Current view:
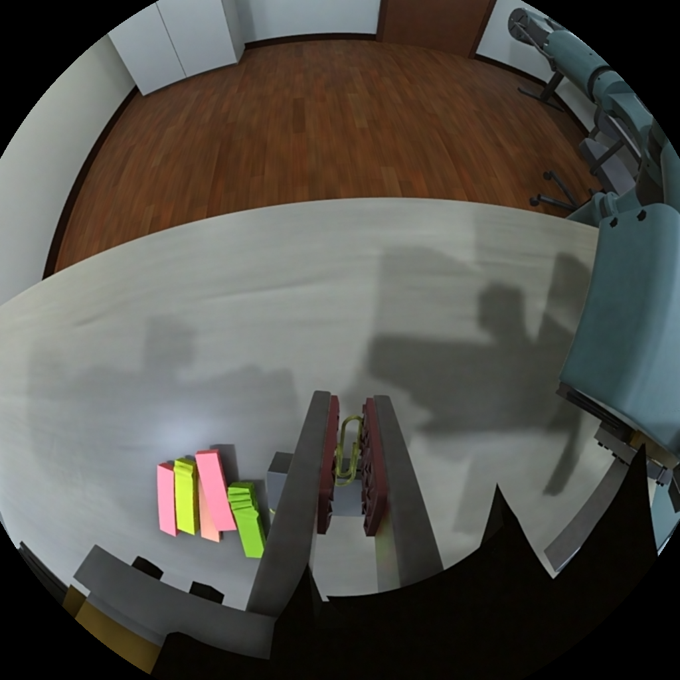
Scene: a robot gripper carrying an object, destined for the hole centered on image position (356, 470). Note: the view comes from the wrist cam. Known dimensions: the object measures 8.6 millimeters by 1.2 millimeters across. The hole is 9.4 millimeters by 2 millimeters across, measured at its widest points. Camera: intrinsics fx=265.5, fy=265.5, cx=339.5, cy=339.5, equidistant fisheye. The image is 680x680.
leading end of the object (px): [343, 485]
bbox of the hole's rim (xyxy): [345, 468, 367, 471]
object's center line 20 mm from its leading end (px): [347, 447]
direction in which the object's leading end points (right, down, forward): [-0.07, 0.94, 0.32]
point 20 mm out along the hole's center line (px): [361, 429]
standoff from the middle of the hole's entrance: 3 mm
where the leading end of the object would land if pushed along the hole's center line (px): [342, 490]
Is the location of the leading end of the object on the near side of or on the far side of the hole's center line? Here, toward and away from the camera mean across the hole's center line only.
near side
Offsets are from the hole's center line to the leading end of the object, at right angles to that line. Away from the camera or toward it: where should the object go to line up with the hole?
Away from it
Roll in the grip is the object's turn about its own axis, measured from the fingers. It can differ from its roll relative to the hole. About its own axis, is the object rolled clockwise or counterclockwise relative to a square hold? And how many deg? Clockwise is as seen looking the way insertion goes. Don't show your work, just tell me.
23.4° counterclockwise
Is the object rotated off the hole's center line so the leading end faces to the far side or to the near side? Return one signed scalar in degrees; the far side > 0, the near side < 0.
14.3
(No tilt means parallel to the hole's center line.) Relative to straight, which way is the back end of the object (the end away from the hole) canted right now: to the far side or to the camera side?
Camera side
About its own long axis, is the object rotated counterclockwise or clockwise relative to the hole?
counterclockwise
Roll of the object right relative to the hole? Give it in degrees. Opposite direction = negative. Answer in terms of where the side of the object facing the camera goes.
21.8
